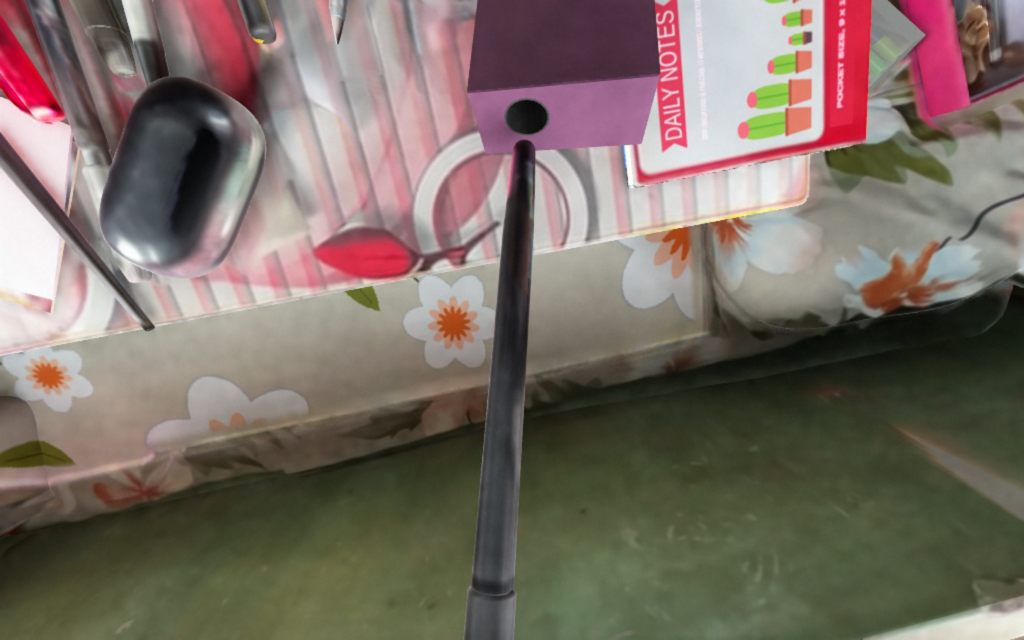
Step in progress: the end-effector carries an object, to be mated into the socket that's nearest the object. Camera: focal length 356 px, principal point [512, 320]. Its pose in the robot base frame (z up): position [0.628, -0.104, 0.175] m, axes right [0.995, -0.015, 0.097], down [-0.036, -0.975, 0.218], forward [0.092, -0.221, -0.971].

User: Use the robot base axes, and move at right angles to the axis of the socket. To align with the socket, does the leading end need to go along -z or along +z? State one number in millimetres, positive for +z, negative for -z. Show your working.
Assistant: Move right ≈ 0.2 mm, along [0.99, -0.07, 0.12]
Move farther from the camera ≈ -3.0 mm, along [0.07, -0.48, -0.87]
z: 0.2 × 0.12 + -3.0 × -0.87 = 2.6 mm
Final answer: 2.6
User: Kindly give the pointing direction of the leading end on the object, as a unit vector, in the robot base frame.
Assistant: [0.13, 0.85, -0.52]
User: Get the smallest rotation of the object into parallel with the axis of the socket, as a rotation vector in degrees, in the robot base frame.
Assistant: [3, 0, 1]
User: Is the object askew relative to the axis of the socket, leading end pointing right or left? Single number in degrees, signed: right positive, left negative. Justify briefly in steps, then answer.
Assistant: Leading end at [524, 146]
50 mm back along its center line: [514, 287]
If it were straight, that would be at [516, 291]
The difference has a component of 2.5 px left
At about 3.56 px/mm, that's 2.5 / 3.56 = 0.7 mm
Its rear end leans asin(0.7 / 50) = 1° that way, so its leading end points right
Final answer: 1
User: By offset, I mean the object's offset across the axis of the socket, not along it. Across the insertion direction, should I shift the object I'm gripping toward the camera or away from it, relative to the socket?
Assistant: I should shift it toward the camera.
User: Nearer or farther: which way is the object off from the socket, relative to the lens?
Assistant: Farther
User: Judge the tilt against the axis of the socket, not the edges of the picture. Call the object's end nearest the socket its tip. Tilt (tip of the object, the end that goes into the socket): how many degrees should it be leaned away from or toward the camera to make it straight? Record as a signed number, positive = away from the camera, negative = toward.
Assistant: -3°
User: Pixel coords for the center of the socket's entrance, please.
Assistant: [526, 117]
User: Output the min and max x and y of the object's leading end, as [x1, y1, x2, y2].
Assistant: [513, 137, 535, 154]
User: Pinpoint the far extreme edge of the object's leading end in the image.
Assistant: [524, 154]
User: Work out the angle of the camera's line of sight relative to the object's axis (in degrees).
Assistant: 45°
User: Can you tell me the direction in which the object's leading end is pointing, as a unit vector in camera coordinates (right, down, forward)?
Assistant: [0.07, -0.94, 0.33]
